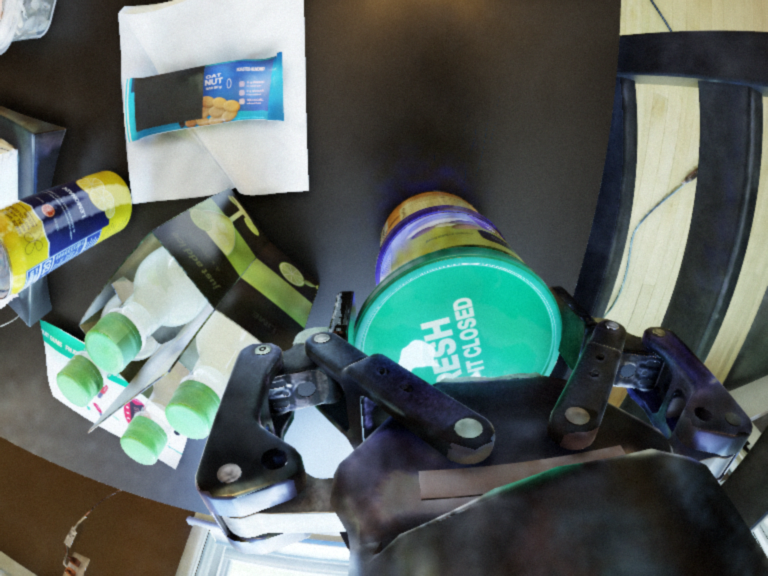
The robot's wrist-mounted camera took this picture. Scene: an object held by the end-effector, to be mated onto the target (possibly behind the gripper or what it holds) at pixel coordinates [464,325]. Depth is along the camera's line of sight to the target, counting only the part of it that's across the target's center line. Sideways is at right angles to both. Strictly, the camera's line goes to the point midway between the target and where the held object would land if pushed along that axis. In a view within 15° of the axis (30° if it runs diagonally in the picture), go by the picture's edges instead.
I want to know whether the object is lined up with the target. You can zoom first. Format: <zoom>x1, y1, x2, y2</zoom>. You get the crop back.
<zoom>280, 110, 640, 470</zoom>
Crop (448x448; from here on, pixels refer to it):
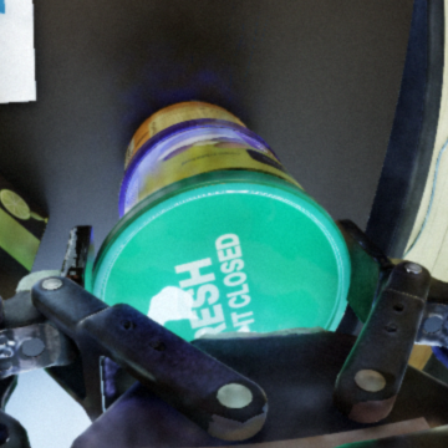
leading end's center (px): (222,295)
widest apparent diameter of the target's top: 209 px
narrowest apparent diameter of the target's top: 177 px
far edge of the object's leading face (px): (248,381)
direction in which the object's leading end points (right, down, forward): [0.00, -0.43, 0.90]
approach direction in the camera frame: [0.01, -0.43, 0.90]
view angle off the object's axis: 36°
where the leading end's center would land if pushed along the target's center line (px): (211,255)
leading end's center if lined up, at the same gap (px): (242,308)

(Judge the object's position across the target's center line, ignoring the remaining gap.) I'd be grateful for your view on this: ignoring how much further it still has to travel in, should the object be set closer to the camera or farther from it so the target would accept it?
farther

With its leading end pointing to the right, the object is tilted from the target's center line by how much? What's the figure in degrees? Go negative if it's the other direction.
0
